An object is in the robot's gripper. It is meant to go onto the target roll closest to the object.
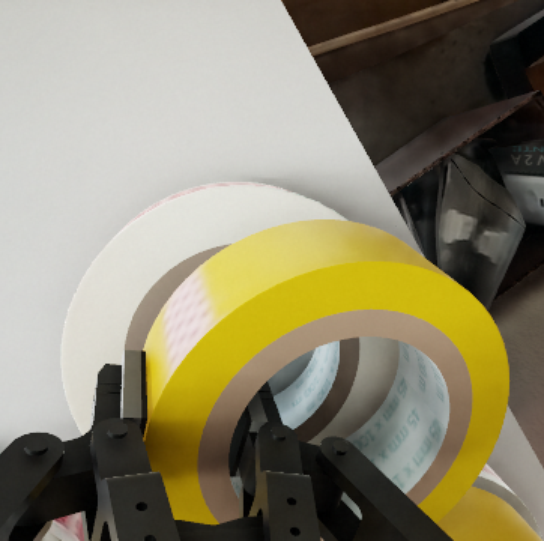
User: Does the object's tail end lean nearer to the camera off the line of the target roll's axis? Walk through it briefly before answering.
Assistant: Leading end at [310, 374]
30 mm back along its center line: [335, 419]
If it were straight, that would be at [326, 405]
The difference has a component of 17.0 px further from the camera
At about 2.59 px/mm, that's 17.0 / 2.59 = 6.6 mm
Its tail end leans asin(6.6 / 30) = 13° that way, so its leading end points nearer to the camera
Answer: no
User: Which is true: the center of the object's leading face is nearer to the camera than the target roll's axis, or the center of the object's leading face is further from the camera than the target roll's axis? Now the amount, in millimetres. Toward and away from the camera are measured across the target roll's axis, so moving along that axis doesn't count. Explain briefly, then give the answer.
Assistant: Leading end at [310, 374], target roll at [248, 357]
Gap along the axis ≈ 16.0 mm
Pushed straight on, it lands at [302, 360]
Its miss has a component of 24.2 px further from the camera
Scale that way ≈ 2.25 px/mm
Offset = 24.2 / 2.25 = 10.8 mm
Answer: further, 10.8 mm
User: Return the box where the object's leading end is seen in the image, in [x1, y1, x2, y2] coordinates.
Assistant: [137, 219, 451, 504]
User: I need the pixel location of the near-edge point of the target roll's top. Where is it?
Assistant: [179, 196]
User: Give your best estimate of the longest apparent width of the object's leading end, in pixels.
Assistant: 330 px
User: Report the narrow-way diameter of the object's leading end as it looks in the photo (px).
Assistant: 266 px
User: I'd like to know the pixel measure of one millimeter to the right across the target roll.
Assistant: 2.5
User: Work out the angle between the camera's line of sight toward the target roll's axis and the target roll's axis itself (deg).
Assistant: 20°
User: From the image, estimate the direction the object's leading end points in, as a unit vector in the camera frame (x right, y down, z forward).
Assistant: [-0.36, -0.37, 0.85]
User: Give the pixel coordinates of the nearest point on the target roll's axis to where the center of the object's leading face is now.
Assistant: [252, 371]
